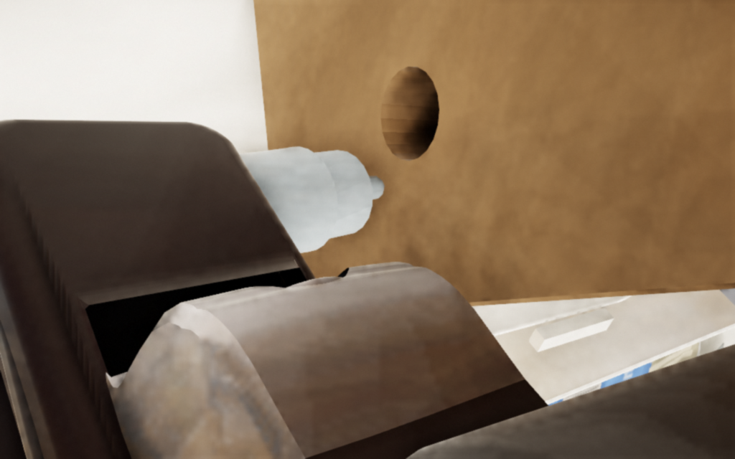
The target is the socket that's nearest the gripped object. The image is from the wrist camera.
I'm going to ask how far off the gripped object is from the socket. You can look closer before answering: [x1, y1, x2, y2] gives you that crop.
[110, 0, 500, 390]
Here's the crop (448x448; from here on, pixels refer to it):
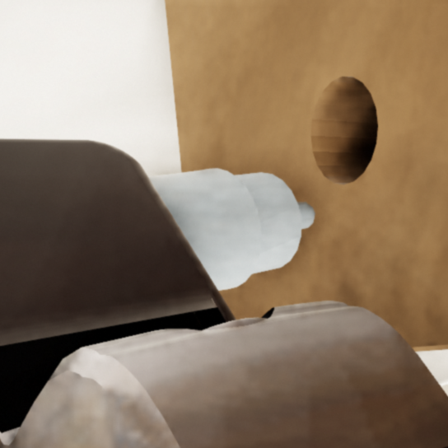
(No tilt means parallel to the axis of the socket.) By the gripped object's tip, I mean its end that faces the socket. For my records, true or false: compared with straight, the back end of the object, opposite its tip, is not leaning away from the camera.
True
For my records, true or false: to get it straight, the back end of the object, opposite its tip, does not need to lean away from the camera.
False
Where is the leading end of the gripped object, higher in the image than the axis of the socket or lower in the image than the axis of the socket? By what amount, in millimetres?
lower, 8.6 mm
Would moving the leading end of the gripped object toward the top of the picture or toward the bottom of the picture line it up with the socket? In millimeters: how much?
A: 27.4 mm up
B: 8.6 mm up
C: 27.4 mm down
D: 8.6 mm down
B
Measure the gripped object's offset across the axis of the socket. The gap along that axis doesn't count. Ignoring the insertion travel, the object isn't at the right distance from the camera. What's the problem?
It's too far from the camera.
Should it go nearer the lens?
Yes
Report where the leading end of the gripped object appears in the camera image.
(310, 213)
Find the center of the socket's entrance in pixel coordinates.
(342, 130)
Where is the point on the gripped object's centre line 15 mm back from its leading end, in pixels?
(201, 231)
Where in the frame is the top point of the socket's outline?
(344, 76)
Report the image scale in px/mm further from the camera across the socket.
6.1
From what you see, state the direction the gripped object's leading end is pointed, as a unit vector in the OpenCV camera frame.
[0.68, -0.15, 0.72]
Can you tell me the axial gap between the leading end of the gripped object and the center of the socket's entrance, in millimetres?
2.2 mm
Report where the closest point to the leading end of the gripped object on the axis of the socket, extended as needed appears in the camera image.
(325, 129)
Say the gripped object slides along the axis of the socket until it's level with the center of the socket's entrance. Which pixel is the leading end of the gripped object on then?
(327, 213)
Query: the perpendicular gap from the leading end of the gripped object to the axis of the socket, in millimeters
8.9 mm
